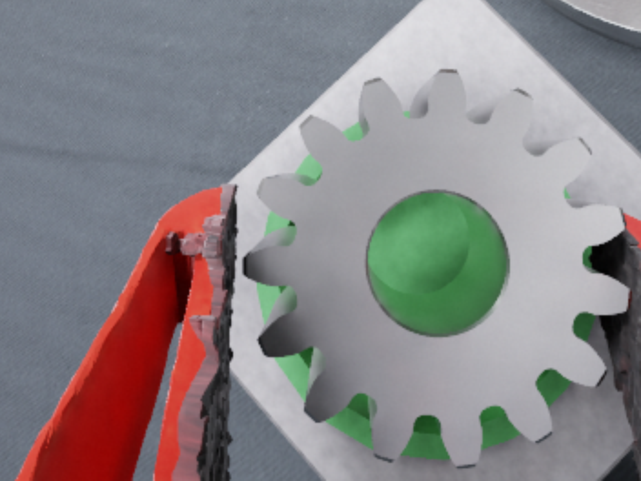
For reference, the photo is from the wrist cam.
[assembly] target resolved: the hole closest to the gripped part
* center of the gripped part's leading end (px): (415, 238)
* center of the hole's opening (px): (425, 277)
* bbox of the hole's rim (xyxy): [278, 131, 572, 434]
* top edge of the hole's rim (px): (422, 129)
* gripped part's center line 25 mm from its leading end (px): (436, 261)
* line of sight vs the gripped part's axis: 8°
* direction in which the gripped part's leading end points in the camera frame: [0.02, 0.15, 0.99]
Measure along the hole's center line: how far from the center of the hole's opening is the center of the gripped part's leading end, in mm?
Can't tell exactly when looking along the axis: roughly 0 to 12 mm. A look from the side would settle it.
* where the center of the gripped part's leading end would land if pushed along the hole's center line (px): (412, 234)
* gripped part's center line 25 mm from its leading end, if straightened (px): (431, 255)
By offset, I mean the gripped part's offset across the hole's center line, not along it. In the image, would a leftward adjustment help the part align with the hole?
No
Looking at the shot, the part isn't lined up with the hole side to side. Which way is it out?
Left
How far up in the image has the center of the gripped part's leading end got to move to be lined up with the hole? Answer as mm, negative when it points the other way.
-6.2
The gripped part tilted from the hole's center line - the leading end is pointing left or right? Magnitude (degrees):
left, 1°
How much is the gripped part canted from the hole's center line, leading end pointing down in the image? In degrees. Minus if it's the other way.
-2
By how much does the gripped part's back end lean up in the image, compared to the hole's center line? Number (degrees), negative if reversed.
-2
